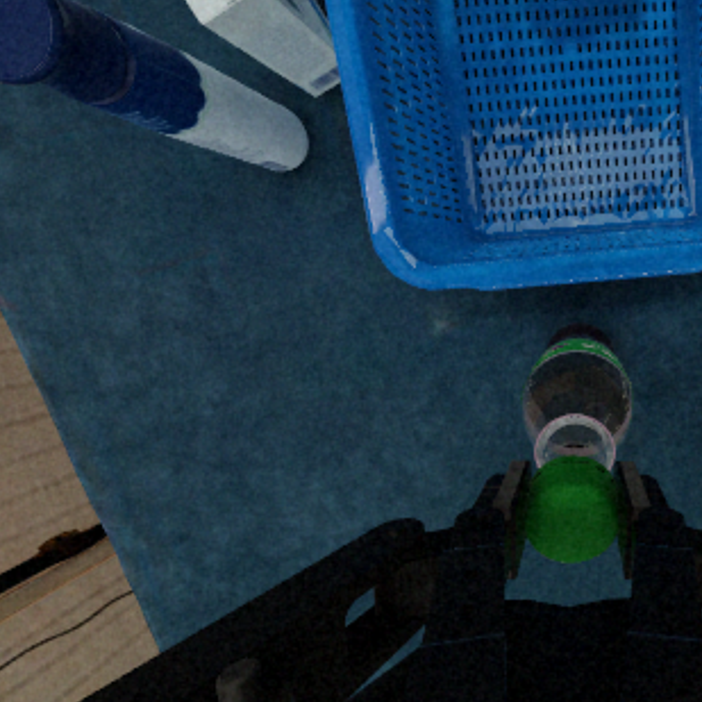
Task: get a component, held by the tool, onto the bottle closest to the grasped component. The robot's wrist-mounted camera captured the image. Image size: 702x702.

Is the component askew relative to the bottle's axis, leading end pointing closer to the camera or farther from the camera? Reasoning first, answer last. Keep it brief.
If it were straight, the component would be seen about 29° from end-on
It's seen about 34° from end-on
Its rear end leans 34 - 29 = 5° farther from the camera, so its leading end points closer to the camera
Answer: Closer
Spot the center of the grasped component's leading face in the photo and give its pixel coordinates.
(572, 494)
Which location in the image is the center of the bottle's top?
(574, 471)
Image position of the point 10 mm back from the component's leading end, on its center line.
(572, 512)
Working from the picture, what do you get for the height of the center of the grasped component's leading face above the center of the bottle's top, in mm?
12.3
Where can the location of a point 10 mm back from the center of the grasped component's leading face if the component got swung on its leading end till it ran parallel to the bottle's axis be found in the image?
(572, 510)
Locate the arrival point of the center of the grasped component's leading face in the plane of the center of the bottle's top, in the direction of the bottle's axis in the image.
(573, 477)
